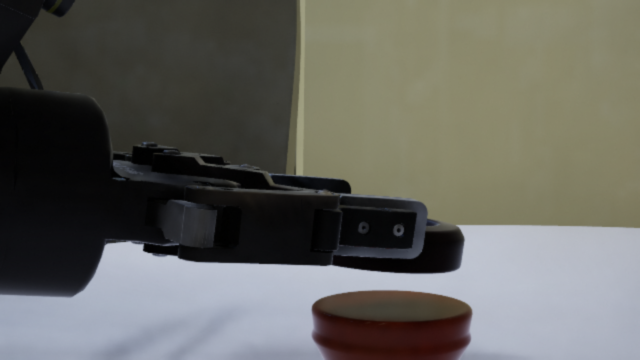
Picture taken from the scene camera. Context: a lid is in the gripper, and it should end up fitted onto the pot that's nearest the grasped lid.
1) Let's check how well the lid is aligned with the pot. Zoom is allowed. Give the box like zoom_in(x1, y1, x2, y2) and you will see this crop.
zoom_in(230, 0, 590, 360)
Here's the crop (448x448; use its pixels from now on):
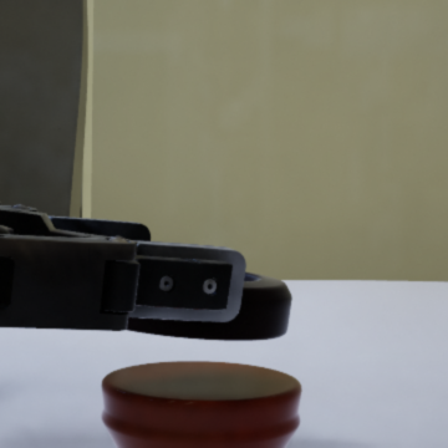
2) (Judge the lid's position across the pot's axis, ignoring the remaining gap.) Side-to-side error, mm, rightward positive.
-6 mm
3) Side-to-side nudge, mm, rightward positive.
6 mm
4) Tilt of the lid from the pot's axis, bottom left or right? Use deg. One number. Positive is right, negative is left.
-4
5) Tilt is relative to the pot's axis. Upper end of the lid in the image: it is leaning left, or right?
right
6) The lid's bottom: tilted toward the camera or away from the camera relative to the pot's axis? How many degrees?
toward, 3 degrees
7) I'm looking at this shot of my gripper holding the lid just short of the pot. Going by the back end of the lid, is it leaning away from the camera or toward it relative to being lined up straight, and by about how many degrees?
Away from the camera, 3°
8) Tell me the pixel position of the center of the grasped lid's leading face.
(184, 324)
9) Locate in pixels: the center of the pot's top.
(201, 379)
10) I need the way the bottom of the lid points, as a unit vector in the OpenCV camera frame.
[-0.09, 0.99, 0.08]
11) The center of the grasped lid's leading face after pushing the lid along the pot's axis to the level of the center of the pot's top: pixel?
(183, 381)
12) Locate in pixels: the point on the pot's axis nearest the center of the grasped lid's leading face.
(202, 323)
